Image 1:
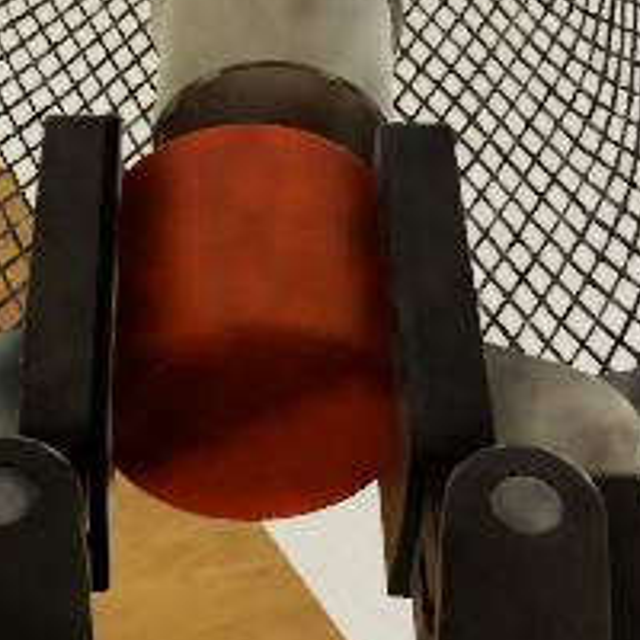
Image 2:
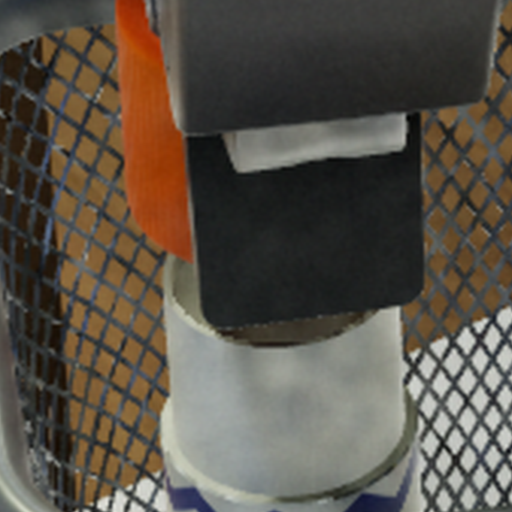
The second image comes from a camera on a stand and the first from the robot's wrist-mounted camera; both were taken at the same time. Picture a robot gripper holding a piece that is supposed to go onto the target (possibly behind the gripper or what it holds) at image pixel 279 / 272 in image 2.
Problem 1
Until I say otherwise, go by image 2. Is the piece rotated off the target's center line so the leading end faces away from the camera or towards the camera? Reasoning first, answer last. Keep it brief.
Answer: If it were straight, the piece would be seen about 53° from end-on
It's seen about 50° from end-on
Its rear end leans 53 - 50 = 3° towards the camera, so its leading end points away from the camera
=> away
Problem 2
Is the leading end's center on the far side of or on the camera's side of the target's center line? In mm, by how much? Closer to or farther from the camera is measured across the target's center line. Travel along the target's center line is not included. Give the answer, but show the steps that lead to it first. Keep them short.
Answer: Image 2: leading end at (263, 185), target at (279, 272)
Image 1: leading end at (247, 227), target at (272, 152)
Let g be the gap along the axis, d the offset away from image 2's camera, and s the offset to the right in image 2
s ≈ -1.1 mm
In image 2 it looks 8.6 mm out along the axis: 0.79 g + 0.61 d = 8.6
In image 1 it looks -2.1 mm across the axis (right is positive): -0.99 d + 0.13 s = -2.1
Solving: g = 9.4 mm, d = 2.0 mm
=> far side, 2.0 mm
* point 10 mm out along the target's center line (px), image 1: (269, 226)
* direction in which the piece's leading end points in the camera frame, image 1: [0.01, -0.70, 0.71]
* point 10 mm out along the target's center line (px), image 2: (275, 192)
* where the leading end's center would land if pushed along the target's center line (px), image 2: (267, 261)
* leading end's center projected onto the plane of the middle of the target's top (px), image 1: (251, 158)
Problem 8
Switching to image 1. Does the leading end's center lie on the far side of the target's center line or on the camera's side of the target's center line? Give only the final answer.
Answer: far side
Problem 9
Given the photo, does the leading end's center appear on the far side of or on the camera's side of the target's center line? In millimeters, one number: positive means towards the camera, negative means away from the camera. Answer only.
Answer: -0.9
